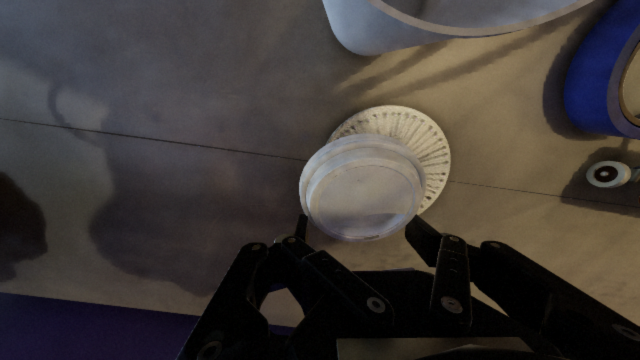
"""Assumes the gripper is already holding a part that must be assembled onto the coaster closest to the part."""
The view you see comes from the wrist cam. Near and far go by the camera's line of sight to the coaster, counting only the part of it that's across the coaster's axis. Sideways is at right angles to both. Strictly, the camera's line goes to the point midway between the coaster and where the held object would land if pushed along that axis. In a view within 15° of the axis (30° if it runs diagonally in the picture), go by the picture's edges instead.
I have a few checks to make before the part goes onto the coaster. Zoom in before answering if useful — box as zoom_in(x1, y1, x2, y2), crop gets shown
zoom_in(200, 30, 480, 310)
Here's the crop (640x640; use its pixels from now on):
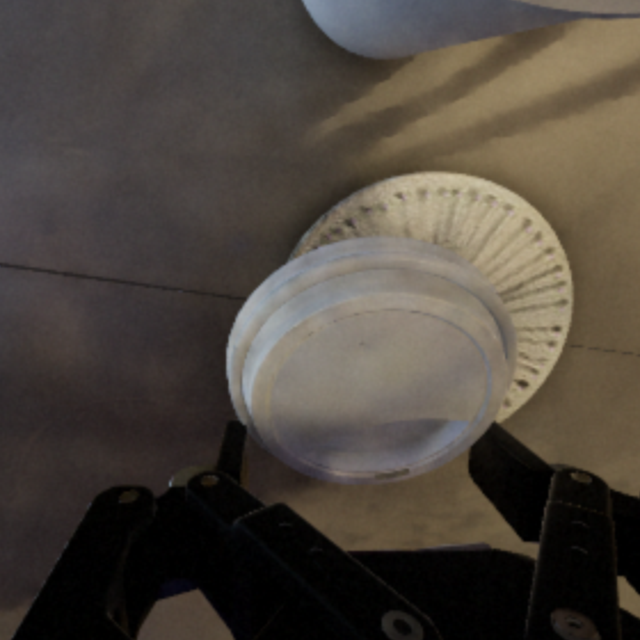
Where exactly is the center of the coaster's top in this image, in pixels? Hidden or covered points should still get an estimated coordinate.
(419, 330)
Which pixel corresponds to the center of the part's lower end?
(364, 367)
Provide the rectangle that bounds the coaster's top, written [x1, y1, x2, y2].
[271, 172, 574, 452]
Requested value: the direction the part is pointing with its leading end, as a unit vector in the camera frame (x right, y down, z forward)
[0.00, -0.58, 0.82]
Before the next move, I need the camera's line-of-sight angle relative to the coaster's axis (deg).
26.1°
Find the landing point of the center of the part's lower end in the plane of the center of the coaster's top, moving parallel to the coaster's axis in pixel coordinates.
(358, 348)
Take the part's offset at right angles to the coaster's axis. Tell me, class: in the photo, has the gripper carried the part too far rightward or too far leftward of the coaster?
It has carried it too far leftward.
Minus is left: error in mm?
-22 mm
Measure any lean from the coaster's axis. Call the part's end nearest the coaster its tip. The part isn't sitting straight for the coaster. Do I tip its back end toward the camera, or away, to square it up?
Toward
